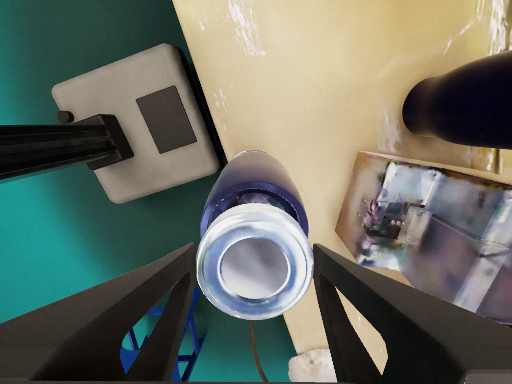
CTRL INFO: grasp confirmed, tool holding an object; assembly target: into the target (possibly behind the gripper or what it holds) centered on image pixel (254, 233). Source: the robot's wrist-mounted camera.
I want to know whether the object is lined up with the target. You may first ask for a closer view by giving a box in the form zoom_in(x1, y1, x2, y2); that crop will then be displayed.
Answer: zoom_in(190, 140, 400, 350)
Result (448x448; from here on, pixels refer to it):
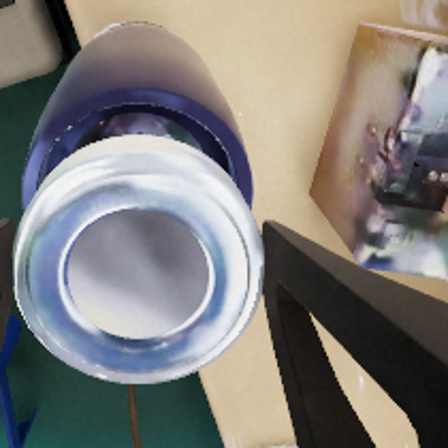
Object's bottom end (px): (138, 246)
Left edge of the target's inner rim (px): (36, 199)
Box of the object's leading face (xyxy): [23, 135, 252, 347]
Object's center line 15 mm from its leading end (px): (138, 277)
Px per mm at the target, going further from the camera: 2.9
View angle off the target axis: 28°
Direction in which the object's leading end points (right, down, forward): [0.00, -0.20, 0.98]
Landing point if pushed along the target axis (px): (138, 201)
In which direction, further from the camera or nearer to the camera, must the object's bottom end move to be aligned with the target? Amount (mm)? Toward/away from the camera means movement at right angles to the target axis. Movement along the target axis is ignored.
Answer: Nearer, 1 mm
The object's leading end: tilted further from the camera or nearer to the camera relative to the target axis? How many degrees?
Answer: Further, 6°
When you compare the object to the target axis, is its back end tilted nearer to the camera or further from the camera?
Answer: Nearer
